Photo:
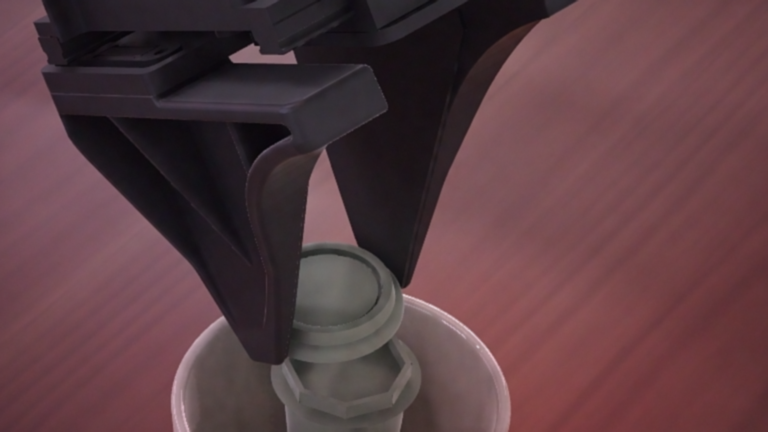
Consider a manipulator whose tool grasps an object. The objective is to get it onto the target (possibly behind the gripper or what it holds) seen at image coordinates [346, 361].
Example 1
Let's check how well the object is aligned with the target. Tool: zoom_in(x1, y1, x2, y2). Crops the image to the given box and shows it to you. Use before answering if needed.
zoom_in(180, 132, 480, 432)
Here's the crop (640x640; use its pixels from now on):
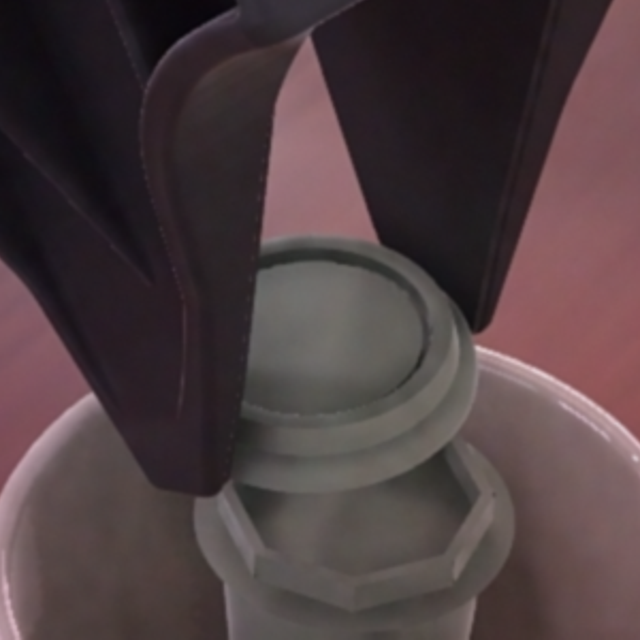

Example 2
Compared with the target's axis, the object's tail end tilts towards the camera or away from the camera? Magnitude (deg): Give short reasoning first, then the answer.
If it were straight, the object would be seen about 47° from end-on
It's seen about 46° from end-on
Its tail end leans 47 - 46 = 1° towards the camera, so its bottom points away from the camera
So: 1° towards

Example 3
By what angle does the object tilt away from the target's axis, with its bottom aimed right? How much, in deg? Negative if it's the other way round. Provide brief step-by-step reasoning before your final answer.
Bottom at (312, 376)
10 mm back along its center line: (310, 310)
If it were straight, that would be at (315, 308)
The difference has a component of 4.6 px left
At about 9.27 px/mm, that's 4.6 / 9.27 = 0.5 mm
Its tail end leans asin(0.5 / 10) = 3° that way, so its bottom points right
So: 3

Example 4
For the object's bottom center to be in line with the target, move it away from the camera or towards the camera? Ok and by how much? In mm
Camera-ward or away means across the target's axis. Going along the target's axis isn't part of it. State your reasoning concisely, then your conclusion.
Bottom at (312, 376), target at (355, 488)
Gap along the axis ≈ 14.8 mm
Pushed straight on, it lands at (309, 474)
Its miss has a component of 11.9 px away from the camera
Scale that way ≈ 6.29 px/mm
Offset = 11.9 / 6.29 = 1.9 mm
So: 1.9 mm towards

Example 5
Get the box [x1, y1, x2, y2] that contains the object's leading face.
[147, 264, 477, 493]

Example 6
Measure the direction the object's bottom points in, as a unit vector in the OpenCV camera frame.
[0.01, 0.74, 0.67]
